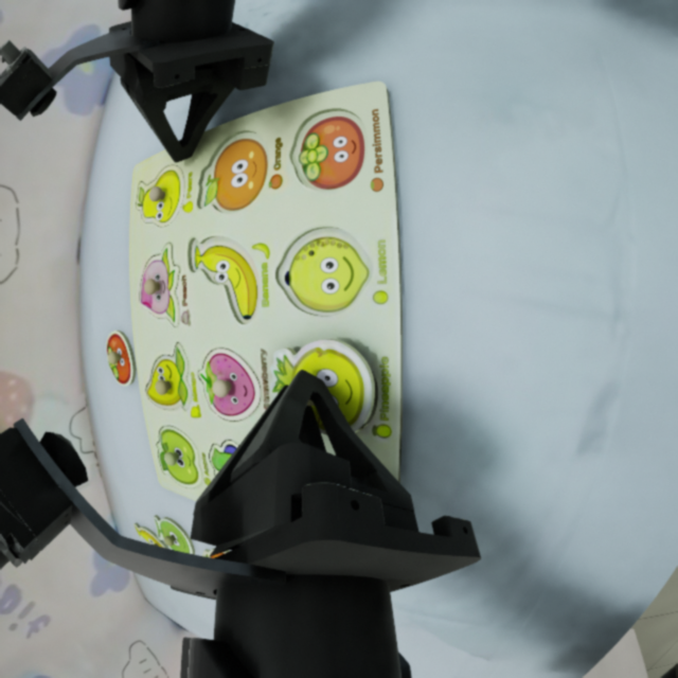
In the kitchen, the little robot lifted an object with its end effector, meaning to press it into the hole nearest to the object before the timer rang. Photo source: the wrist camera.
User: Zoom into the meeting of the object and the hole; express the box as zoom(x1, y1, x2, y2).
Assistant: zoom(220, 250, 450, 480)
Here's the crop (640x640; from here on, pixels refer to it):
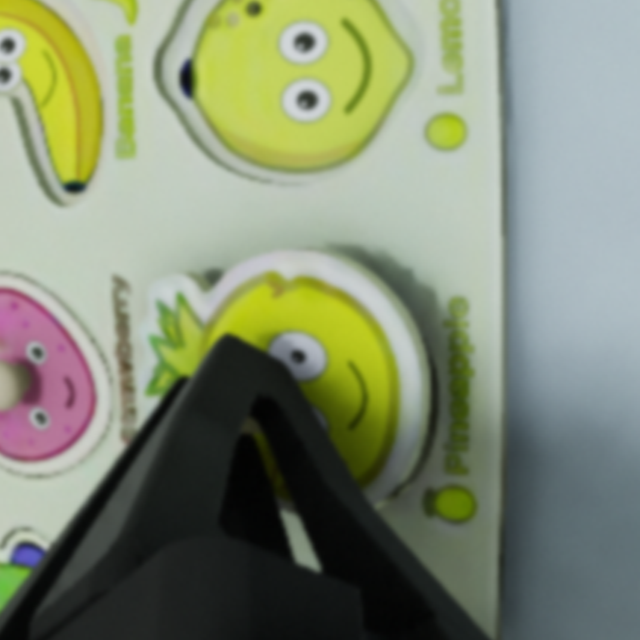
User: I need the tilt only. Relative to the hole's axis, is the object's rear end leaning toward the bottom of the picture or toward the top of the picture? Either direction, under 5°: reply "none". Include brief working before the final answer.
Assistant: Leading end at (275,382)
10 mm back along its center line: (246,393)
If it were straight, that would be at (253,396)
The difference has a component of 1.4 px toward the top of the picture
At about 5.2 px/mm, that's 1.4 / 5.2 = 0.3 mm
Its rear end leans asin(0.3 / 10) = 2° that way, so its leading end points toward the bottom of the picture
Answer: none
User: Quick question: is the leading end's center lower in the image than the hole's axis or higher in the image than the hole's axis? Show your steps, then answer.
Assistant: Leading end at (275,382), hole at (285,394)
Gap along the axis ≈ 12.7 mm
Pushed straight in, it lands at (301,365)
Its miss has a component of 30.3 px toward the top of the picture
Scale that way ≈ 4.65 px/mm
Offset = 30.3 / 4.65 = 6.5 mm
Answer: Higher
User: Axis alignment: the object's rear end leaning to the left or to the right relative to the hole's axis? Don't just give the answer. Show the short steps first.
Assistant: Leading end at (275,382)
10 mm back along its center line: (246,393)
If it were straight, that would be at (253,396)
The difference has a component of 7.1 px to the left
At about 4.95 px/mm, that's 7.1 / 4.95 = 1.4 mm
Its rear end leans asin(1.4 / 10) = 8° that way, so its leading end points to the right
Answer: Left
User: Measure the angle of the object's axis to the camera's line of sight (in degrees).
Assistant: 35°
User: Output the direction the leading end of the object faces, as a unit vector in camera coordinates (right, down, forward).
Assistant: [0.49, -0.10, 0.87]
